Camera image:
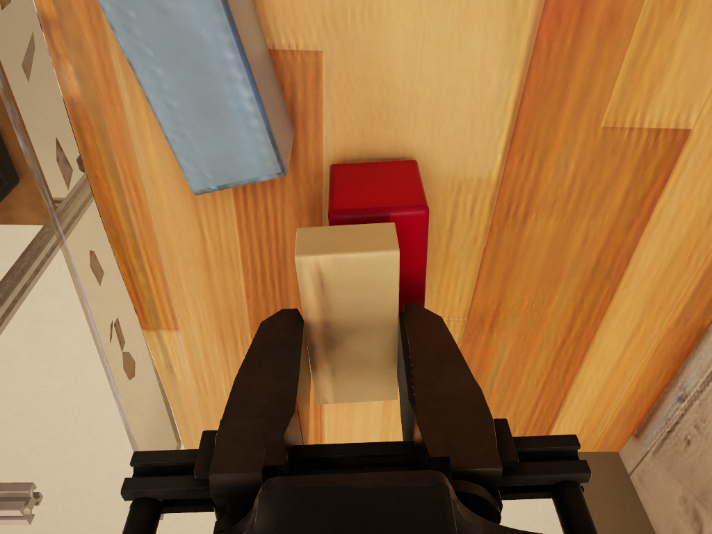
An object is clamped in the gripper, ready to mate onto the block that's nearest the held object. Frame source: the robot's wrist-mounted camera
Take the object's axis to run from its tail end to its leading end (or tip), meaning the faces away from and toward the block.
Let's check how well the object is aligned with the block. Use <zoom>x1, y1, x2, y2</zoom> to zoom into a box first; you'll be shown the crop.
<zoom>170, 20, 520, 370</zoom>
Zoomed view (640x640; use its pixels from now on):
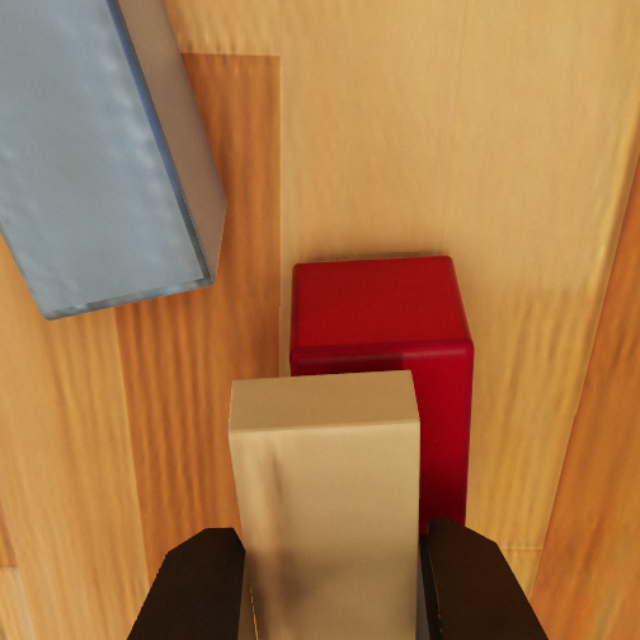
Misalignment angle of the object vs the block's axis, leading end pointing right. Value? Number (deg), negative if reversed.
-1
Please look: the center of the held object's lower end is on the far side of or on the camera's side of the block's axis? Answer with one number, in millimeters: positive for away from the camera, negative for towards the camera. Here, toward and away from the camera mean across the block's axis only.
-4
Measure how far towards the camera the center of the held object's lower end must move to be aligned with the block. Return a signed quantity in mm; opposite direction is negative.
-4
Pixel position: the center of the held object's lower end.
(331, 524)
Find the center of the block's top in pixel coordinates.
(385, 497)
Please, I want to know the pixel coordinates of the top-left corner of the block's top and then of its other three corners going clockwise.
(286, 355), (477, 345), (463, 611), (311, 618)
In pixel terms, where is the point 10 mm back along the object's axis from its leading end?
(333, 570)
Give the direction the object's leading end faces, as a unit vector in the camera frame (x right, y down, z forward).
[-0.04, -0.63, 0.77]
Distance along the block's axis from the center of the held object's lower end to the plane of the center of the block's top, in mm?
11 mm
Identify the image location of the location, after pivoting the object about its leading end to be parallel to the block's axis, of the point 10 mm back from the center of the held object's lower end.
(332, 569)
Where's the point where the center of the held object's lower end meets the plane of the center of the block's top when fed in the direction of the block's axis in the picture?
(330, 481)
